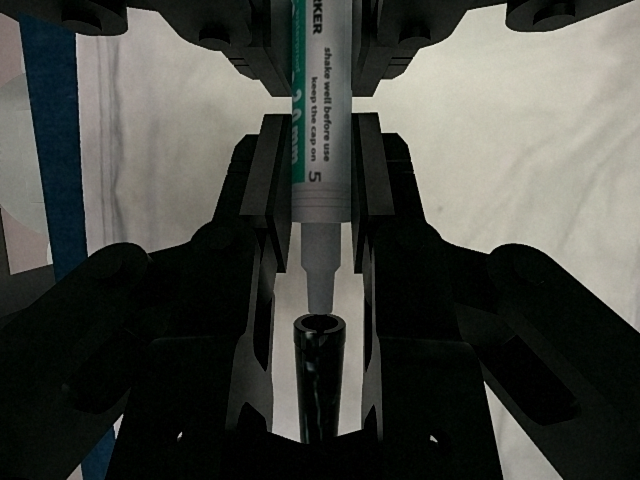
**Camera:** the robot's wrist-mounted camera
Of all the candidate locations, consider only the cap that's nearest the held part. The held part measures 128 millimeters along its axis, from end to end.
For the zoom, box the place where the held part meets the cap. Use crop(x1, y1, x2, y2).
crop(240, 230, 420, 410)
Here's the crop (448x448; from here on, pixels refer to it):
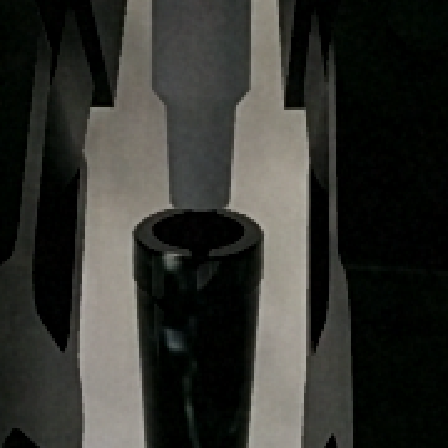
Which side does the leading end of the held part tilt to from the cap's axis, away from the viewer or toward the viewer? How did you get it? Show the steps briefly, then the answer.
If it were straight, the held part would be seen about 65° from end-on
It's seen about 71° from end-on
Its tail end leans 71 - 65 = 6° away from the viewer, so its leading end points toward the viewer
So: toward
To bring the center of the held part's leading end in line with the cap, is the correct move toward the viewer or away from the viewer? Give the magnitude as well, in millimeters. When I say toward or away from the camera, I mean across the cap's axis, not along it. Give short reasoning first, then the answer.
Leading end at (199, 259), cap at (198, 229)
Gap along the axis ≈ 0.6 mm
Pushed straight in, it lands at (199, 264)
Its miss has a component of 35.0 px toward the viewer
Scale that way ≈ 3.6 px/mm
Offset = 35.0 / 3.6 = 9.7 mm
So: 9.7 mm away
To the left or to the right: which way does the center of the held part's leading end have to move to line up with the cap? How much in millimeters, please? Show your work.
Leading end at (199, 259), cap at (198, 229)
Gap along the axis ≈ 0.6 mm
Pushed straight in, it lands at (199, 264)
Its miss has a component of 1.3 px to the right
Scale that way ≈ 8.38 px/mm
Offset = 1.3 / 8.38 = 0.2 mm
So: 0.2 mm left
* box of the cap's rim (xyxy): [152, 212, 244, 249]
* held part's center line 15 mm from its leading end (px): (200, 128)
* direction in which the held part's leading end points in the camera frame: [-0.01, 1.00, 0.05]
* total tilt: 6 degrees
